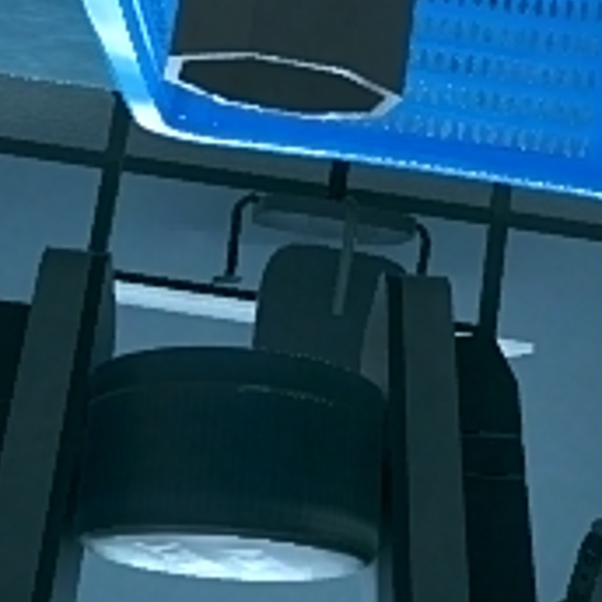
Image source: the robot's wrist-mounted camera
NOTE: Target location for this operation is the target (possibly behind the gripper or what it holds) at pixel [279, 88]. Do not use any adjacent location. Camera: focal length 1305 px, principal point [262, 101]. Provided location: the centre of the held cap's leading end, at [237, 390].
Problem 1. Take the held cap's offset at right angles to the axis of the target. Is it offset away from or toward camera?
Away
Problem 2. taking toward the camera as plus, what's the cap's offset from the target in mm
-9 mm
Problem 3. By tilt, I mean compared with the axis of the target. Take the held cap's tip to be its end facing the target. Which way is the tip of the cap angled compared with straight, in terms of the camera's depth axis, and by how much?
Away from the camera, 15°
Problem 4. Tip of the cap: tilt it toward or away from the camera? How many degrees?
Toward, 15°
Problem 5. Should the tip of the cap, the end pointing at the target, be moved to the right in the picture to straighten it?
Yes
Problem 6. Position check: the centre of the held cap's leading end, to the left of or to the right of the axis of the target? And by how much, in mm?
0 mm
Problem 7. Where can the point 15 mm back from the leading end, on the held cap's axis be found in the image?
[225, 544]
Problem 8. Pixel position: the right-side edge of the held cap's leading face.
[384, 402]
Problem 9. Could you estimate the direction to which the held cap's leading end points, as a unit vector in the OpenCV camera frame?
[0.07, -0.88, 0.47]
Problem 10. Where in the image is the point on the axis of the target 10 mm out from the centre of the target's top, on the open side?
[264, 186]
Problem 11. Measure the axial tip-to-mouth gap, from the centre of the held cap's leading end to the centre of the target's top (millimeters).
30 mm
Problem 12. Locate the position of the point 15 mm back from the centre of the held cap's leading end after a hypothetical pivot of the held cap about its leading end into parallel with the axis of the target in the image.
[214, 544]
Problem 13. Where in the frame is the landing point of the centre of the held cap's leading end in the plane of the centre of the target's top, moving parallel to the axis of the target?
[279, 108]
